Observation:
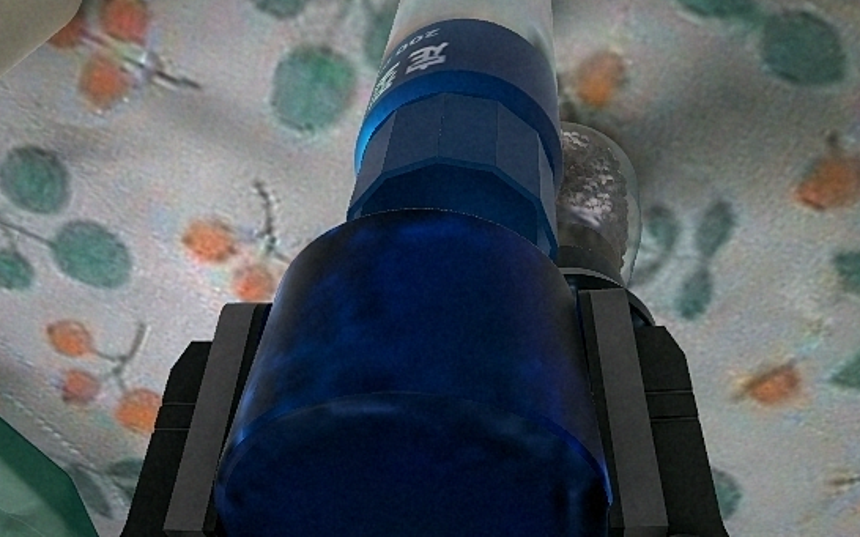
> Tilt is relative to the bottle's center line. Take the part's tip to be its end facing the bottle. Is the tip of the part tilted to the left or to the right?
The tip is tilted to the left.

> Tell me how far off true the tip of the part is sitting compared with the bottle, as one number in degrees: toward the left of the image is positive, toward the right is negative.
2.6°

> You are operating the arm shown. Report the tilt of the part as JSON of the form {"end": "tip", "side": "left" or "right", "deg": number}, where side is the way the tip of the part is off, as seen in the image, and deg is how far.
{"end": "tip", "side": "left", "deg": 2.6}

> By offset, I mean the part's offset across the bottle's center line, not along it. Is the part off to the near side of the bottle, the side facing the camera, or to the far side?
near

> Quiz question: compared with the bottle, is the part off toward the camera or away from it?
Toward it

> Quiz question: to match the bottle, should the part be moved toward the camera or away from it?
Away from it

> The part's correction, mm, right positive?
3 mm

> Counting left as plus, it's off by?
3 mm

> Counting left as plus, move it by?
-3 mm

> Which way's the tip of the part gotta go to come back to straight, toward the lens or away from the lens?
Away

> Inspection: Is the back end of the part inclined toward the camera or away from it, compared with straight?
The back end is inclined 7.4° away from the camera.
